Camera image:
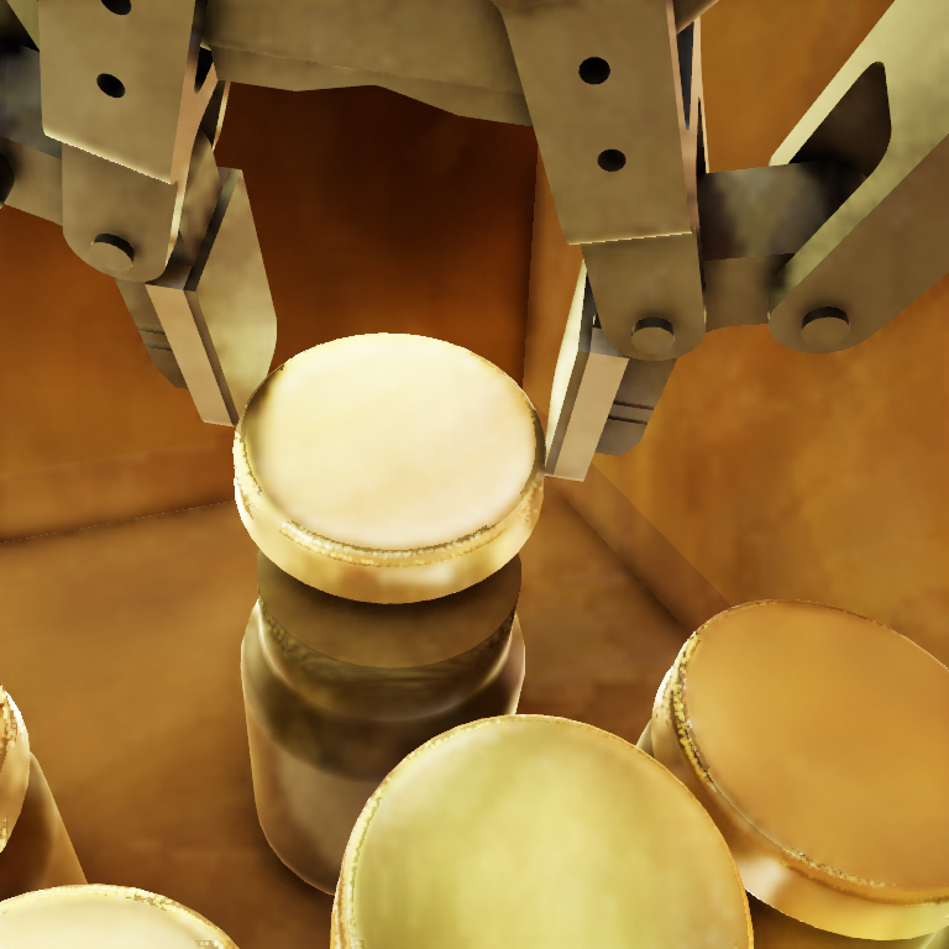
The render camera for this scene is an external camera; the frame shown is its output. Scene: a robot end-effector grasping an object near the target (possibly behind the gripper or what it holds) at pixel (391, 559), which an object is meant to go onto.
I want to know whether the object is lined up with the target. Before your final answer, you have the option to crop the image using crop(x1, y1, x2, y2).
crop(140, 300, 620, 780)
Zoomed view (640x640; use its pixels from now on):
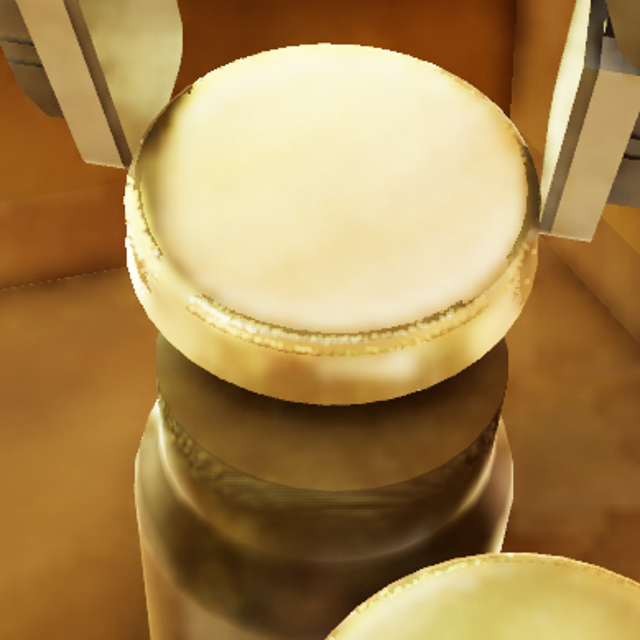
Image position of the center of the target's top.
(335, 346)
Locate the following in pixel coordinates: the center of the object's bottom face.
(335, 233)
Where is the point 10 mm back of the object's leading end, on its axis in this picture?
(337, 179)
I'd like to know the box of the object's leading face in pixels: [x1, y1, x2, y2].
[128, 93, 535, 408]
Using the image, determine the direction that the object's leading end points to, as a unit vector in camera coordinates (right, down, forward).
[-0.09, 0.64, 0.76]
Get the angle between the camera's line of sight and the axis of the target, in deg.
43 degrees
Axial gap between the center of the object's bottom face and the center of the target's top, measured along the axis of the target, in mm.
8.2 mm
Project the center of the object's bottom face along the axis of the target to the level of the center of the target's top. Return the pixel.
(333, 280)
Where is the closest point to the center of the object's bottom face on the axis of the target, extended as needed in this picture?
(338, 298)
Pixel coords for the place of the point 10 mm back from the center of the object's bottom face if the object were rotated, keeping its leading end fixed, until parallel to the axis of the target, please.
(339, 170)
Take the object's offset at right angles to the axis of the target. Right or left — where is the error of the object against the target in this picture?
Left
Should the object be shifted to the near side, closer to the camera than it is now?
Yes
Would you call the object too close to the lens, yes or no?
No
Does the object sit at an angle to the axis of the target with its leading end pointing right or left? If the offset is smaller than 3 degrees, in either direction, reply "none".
none
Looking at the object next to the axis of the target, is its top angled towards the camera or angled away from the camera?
towards
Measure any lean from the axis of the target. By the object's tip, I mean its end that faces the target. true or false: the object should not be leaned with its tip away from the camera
true
